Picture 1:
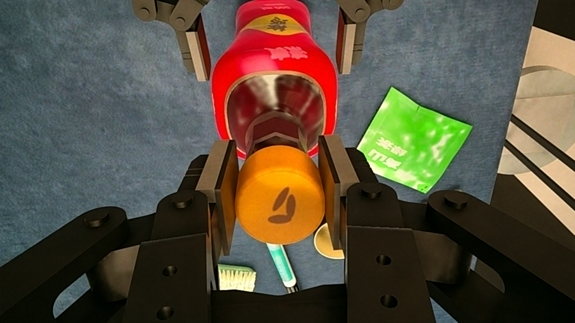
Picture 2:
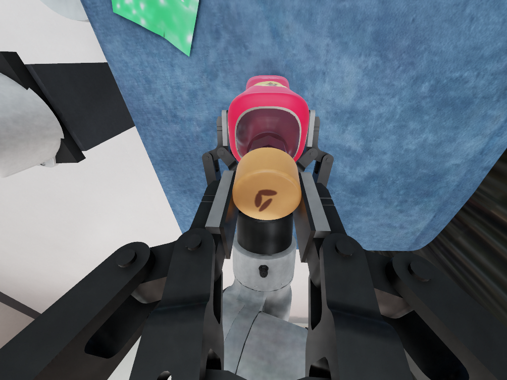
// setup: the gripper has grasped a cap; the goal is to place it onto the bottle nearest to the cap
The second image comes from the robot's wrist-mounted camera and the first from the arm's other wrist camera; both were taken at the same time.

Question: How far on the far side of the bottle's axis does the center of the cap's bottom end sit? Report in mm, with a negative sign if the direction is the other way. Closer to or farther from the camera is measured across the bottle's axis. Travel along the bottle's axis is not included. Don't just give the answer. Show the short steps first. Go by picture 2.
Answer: Picture 2: leading end at (266, 174), bottle at (267, 165)
Picture 1: leading end at (279, 183), bottle at (276, 160)
Let g be the gap along the axis, d the offset away from picture 2's camera, and s the offset to the right in picture 2
s ≈ -0.5 mm
In picture 2 it looks 4.2 mm out along the axis: 0.48 g + 0.88 d = 4.2
In picture 1 it looks 8.3 mm out along the axis: 0.51 g - 0.86 d + 0.06 s = 8.3
Solving: g = 12.7 mm, d = -2.2 mm
Final answer: -2.2
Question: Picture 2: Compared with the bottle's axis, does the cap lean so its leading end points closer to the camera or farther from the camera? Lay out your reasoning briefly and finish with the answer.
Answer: Leading end at (266, 174)
10 mm back along its center line: (266, 187)
If it were straight, that would be at (266, 185)
The difference has a component of 1.8 px farther from the camera
At about 1.79 px/mm, that's 1.8 / 1.79 = 1.0 mm
Its back end leans asin(1.0 / 10) = 6° that way, so its leading end points closer to the camera
Final answer: Closer
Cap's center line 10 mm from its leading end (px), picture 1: (279, 197)
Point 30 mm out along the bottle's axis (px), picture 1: (278, 208)
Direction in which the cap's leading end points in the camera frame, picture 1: [-0.04, -0.43, 0.90]
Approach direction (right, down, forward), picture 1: [-0.04, -0.51, 0.86]
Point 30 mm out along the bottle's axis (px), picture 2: (268, 199)
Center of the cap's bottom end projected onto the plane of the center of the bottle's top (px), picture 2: (266, 162)
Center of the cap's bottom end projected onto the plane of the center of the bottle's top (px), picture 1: (278, 165)
